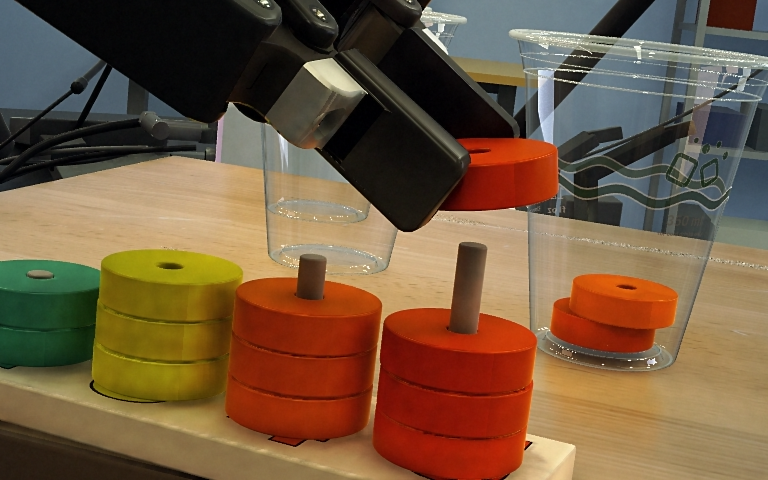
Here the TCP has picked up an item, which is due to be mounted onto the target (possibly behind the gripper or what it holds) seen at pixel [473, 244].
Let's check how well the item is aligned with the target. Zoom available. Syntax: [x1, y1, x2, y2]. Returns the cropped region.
[350, 60, 610, 320]
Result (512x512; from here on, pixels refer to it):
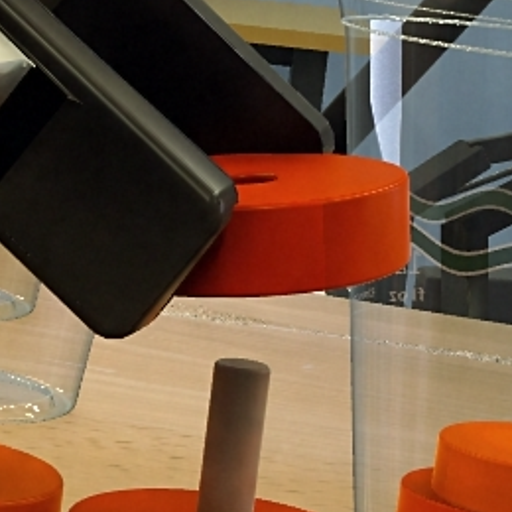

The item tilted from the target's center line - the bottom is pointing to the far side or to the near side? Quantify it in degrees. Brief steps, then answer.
If it were straight, the item would be seen about 81° from end-on
It's seen about 79° from end-on
Its tail end leans 81 - 79 = 2° to the near side, so its bottom points to the far side
Answer: Far side, 2°

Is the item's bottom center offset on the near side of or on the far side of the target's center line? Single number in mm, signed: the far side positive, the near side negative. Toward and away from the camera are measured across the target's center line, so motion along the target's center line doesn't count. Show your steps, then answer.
Bottom at (249, 265), target at (243, 363)
Gap along the axis ≈ 13.0 mm
Pushed straight on, it lands at (235, 375)
Its miss has a component of 13.1 px to the near side
Scale that way ≈ 1.68 px/mm
Offset = 13.1 / 1.68 = 7.8 mm
Answer: -7.8
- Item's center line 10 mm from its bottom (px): (246, 179)
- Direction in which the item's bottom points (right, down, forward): [0.05, 0.97, 0.23]
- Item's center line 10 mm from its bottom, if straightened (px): (260, 179)
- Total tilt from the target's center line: 9°
